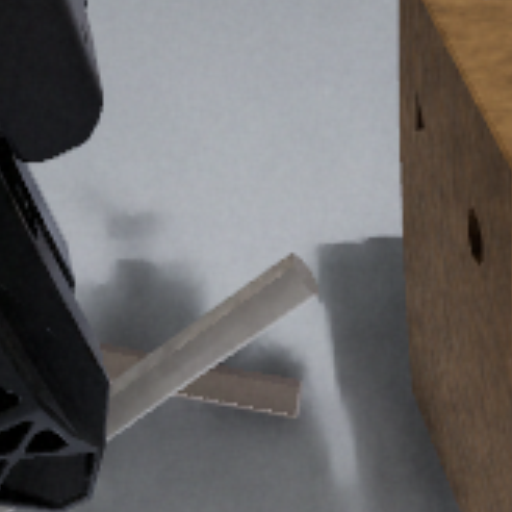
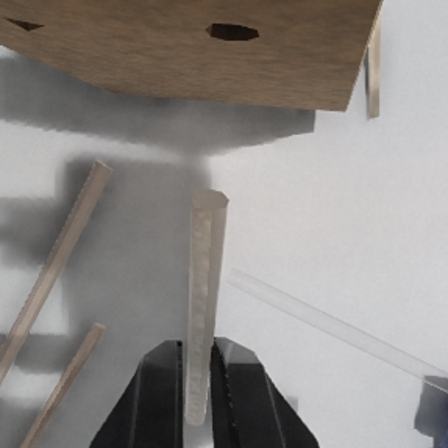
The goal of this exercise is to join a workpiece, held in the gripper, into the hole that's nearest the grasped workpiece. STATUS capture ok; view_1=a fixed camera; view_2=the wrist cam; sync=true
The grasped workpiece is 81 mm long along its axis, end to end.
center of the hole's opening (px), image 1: [475, 237]
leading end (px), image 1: [306, 275]
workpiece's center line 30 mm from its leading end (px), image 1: [135, 392]
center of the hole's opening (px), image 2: [231, 33]
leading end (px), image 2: [209, 199]
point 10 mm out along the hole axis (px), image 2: [221, 108]
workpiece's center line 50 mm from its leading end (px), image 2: [198, 364]
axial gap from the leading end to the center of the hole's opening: 24 mm
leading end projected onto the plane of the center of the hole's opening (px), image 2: [231, 36]
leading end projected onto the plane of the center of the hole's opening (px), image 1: [474, 246]
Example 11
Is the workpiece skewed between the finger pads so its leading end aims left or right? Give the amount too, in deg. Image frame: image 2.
left, 1.4 degrees
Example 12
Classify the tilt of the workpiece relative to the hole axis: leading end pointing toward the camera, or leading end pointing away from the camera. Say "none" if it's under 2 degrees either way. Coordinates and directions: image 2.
toward
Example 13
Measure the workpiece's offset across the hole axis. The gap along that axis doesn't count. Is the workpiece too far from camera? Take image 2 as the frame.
Yes
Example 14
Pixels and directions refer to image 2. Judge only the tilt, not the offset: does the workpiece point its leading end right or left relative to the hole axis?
left
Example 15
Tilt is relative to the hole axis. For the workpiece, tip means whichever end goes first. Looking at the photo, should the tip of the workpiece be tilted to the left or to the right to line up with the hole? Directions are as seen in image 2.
To the right.
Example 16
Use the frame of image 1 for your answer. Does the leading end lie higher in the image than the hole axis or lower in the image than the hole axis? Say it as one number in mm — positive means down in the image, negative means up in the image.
1
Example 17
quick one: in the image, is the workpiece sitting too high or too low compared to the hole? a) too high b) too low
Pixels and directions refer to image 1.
b
